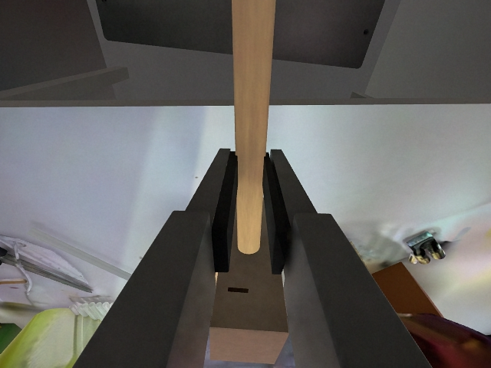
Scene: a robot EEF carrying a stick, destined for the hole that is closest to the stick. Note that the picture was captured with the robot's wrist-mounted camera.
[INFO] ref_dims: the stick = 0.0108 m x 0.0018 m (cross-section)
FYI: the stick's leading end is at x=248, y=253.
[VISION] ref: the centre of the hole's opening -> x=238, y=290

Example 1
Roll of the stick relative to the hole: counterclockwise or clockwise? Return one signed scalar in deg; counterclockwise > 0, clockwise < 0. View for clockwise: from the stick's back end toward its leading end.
0
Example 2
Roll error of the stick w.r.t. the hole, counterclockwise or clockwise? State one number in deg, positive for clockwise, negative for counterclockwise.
0
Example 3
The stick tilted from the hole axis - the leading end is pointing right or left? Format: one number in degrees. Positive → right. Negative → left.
5
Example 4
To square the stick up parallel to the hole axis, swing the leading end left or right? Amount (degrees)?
Left, 5°
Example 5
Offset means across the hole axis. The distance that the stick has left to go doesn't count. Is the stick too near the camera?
No
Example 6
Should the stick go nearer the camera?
Yes
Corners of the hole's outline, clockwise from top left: x=228, y=287, x=248, y=288, x=248, y=293, x=227, y=291
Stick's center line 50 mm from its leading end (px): x=250, y=166
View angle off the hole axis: 29°
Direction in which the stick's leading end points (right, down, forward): [-0.01, 0.83, 0.56]
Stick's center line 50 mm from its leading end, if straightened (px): x=262, y=167
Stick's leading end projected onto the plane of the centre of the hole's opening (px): x=243, y=281
